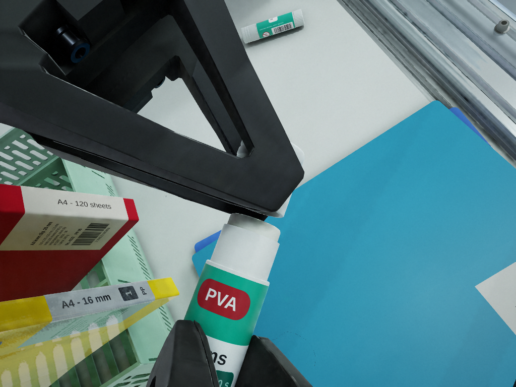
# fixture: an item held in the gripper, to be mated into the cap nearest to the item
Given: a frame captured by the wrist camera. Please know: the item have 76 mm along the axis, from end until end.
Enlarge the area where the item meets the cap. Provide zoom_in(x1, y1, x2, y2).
zoom_in(150, 160, 360, 370)
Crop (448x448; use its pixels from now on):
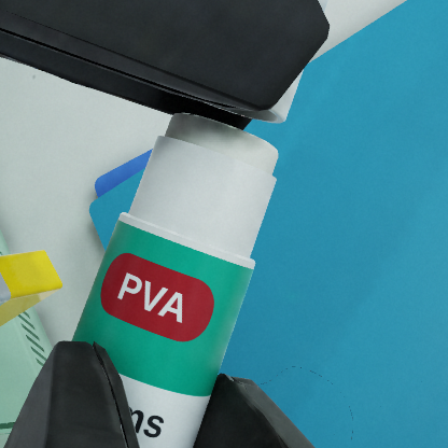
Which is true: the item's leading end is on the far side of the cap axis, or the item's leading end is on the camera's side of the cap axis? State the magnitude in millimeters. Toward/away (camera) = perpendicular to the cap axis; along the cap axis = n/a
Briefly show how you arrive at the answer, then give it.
Leading end at (226, 130), cap at (217, 97)
Gap along the axis ≈ 3.9 mm
Pushed straight in, it lands at (236, 105)
Its miss has a component of 0.6 px away from the camera
Scale that way ≈ 1.08 px/mm
Offset = 0.6 / 1.08 = 0.6 mm
So: far side, 0.6 mm
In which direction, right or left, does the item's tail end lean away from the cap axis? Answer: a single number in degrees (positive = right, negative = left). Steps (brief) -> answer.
Leading end at (226, 130)
30 mm back along its center line: (149, 344)
If it were straight, that would be at (147, 344)
The difference has a component of 1.6 px right
At about 7.62 px/mm, that's 1.6 / 7.62 = 0.2 mm
Its tail end leans asin(0.2 / 30) = 0° that way
So: 0
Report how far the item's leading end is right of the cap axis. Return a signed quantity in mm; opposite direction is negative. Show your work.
Leading end at (226, 130), cap at (217, 97)
Gap along the axis ≈ 3.9 mm
Pushed straight in, it lands at (236, 105)
Its miss has a component of 20.0 px right
Scale that way ≈ 7.21 px/mm
Offset = 20.0 / 7.21 = 2.8 mm
So: 2.8
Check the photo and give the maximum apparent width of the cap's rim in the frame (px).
129 px
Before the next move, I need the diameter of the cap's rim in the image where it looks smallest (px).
19 px
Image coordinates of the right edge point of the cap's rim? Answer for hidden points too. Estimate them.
(278, 120)
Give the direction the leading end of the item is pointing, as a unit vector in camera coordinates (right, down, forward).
[0.34, -0.92, 0.19]
